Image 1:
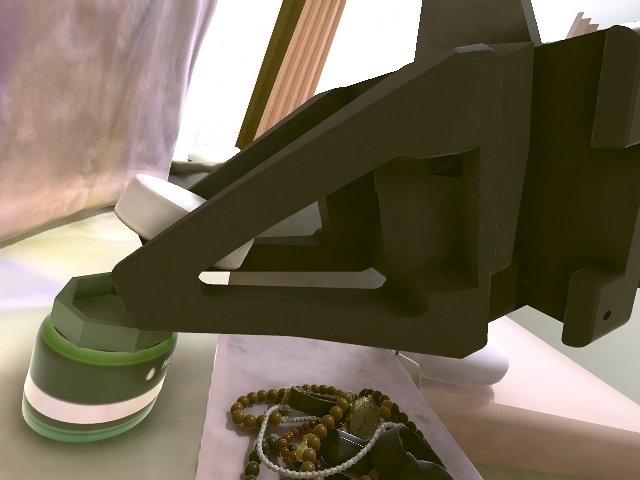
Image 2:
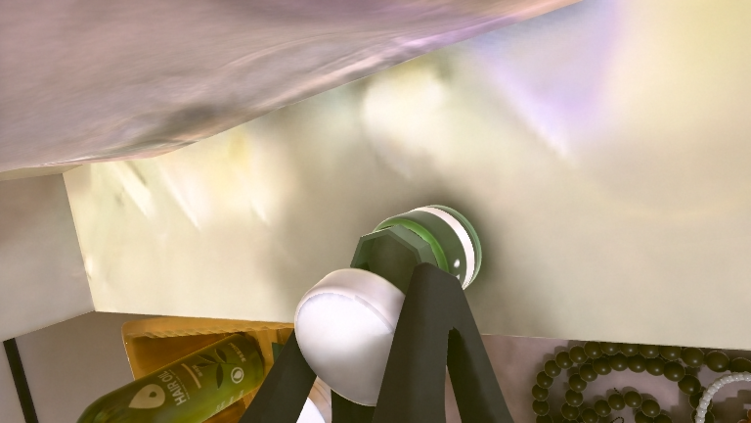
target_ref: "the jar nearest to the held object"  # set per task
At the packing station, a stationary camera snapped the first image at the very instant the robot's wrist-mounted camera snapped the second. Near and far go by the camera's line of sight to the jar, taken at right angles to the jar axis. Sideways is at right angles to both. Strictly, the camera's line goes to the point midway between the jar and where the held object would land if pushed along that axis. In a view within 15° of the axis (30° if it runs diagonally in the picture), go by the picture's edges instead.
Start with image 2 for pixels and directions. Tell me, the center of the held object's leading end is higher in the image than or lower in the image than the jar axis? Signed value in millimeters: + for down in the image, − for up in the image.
9.0
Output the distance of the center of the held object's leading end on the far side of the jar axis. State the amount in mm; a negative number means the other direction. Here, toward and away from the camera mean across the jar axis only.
-1.5
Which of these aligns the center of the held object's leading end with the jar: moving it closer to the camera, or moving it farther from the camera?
farther
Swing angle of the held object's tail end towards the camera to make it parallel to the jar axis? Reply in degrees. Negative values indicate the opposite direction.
-0.1
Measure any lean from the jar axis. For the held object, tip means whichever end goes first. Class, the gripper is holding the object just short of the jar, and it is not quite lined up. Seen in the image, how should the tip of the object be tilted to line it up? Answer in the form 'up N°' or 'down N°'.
down 10.4°
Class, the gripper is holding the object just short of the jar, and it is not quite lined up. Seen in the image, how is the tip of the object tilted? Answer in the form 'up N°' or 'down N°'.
up 10.4°
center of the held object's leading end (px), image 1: (182, 237)
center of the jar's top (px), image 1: (125, 296)
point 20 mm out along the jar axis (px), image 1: (147, 220)
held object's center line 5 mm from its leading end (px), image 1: (191, 220)
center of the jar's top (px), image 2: (387, 276)
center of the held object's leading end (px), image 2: (368, 327)
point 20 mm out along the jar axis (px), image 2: (339, 299)
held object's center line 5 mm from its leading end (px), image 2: (357, 338)
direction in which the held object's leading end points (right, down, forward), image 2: [0.51, -0.34, 0.79]
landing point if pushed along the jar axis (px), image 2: (407, 303)
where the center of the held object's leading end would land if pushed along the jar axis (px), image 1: (164, 296)
